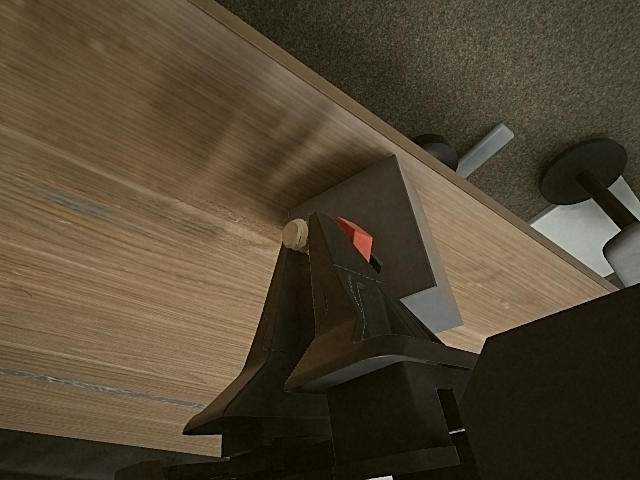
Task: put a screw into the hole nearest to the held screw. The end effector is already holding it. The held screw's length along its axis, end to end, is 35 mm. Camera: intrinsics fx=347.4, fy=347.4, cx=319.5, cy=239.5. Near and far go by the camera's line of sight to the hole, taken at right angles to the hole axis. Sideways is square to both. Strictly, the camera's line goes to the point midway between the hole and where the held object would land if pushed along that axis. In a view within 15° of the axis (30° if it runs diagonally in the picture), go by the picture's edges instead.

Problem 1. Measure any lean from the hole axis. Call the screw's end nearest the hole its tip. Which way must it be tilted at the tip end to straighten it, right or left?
left
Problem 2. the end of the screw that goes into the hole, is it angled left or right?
right
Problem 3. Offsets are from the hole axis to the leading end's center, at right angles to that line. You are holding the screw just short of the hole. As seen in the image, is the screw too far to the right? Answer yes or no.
Yes
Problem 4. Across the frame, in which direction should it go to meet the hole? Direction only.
left
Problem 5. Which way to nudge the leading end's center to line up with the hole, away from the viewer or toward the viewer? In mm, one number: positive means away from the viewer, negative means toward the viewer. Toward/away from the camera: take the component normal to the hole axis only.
+5.1
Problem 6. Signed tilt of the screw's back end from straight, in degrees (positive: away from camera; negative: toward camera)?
-8°
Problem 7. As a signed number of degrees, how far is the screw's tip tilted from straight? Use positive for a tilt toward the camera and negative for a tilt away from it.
-8°
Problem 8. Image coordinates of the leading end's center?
[350, 252]
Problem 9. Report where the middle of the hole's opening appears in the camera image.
[354, 274]
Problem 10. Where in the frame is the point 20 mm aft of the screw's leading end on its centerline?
[318, 241]
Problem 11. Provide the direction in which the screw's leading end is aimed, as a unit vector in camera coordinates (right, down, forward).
[0.71, 0.25, 0.66]
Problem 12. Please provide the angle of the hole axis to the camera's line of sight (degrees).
45
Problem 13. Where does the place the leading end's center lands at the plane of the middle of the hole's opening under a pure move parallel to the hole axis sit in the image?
[367, 272]
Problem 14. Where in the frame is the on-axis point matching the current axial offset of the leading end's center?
[336, 255]
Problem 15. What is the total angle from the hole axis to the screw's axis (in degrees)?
21
